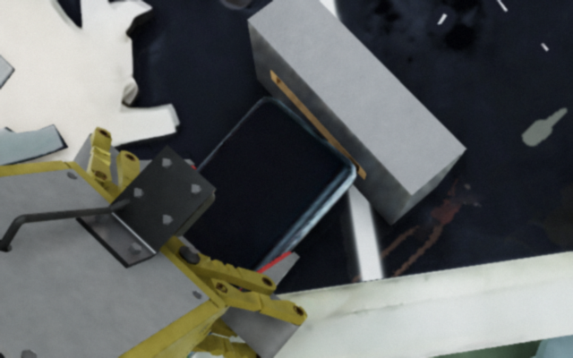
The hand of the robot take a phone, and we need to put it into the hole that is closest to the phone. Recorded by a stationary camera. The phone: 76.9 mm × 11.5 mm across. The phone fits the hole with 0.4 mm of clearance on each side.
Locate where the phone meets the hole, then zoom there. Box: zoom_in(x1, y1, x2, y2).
zoom_in(140, 20, 410, 290)
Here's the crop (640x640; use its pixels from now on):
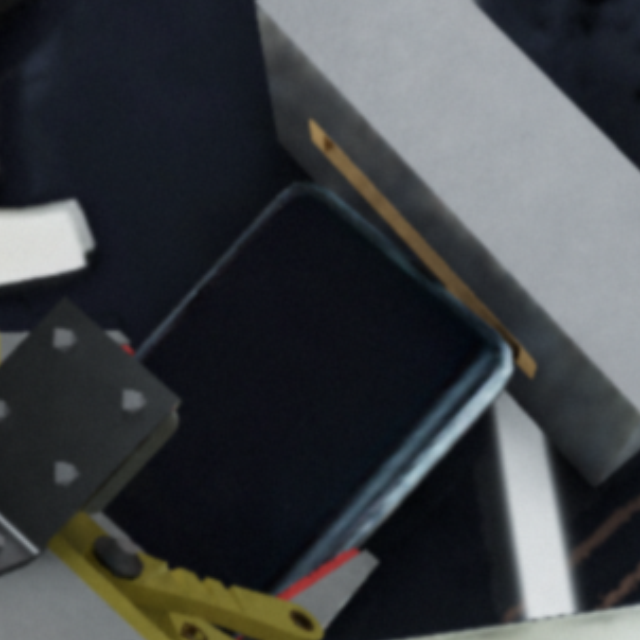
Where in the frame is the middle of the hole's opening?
(419, 246)
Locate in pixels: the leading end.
(413, 264)
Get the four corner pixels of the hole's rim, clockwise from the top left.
(323, 132), (521, 347), (517, 362), (325, 153)
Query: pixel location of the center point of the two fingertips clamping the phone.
(231, 472)
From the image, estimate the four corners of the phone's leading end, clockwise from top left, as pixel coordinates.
(313, 175), (516, 344), (514, 354), (318, 190)
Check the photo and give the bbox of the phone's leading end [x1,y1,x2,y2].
[313, 175, 516, 354]
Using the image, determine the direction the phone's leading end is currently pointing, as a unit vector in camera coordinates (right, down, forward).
[0.67, -0.74, 0.11]
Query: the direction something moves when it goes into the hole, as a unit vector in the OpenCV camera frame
[0.77, -0.62, 0.16]
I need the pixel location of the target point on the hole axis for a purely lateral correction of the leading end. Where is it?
(405, 257)
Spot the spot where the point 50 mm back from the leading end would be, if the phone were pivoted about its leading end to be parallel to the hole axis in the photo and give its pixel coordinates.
(262, 384)
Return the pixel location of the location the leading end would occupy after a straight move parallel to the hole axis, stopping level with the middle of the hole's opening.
(427, 253)
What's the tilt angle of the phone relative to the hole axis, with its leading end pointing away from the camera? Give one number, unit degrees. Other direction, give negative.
-3
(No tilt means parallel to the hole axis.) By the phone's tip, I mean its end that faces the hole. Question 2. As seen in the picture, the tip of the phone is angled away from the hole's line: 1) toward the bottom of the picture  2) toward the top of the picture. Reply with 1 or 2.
2
